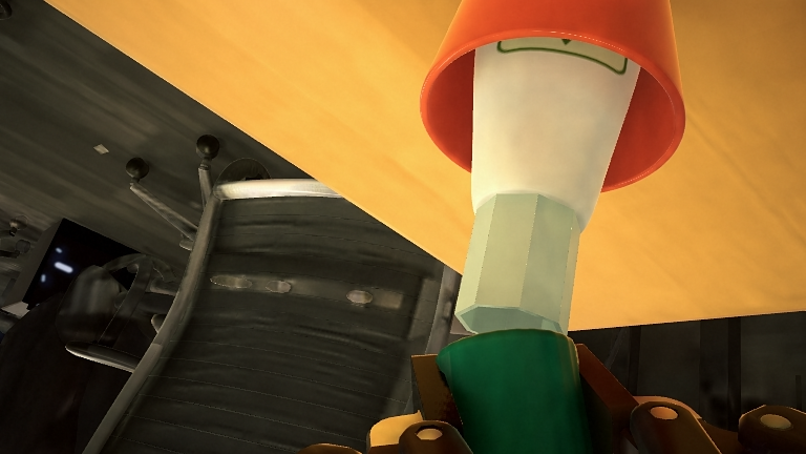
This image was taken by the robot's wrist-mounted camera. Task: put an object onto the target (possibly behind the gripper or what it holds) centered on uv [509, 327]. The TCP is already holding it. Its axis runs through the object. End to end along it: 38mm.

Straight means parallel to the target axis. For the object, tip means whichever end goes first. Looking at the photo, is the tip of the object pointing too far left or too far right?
It's pointing too far left.
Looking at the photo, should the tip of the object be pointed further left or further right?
It should be pointed further right.
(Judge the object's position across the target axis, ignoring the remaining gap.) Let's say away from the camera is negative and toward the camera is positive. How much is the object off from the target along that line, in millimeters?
+3.4 mm
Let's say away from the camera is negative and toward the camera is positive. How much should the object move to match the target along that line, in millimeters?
-3.4 mm
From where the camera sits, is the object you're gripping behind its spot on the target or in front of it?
In front
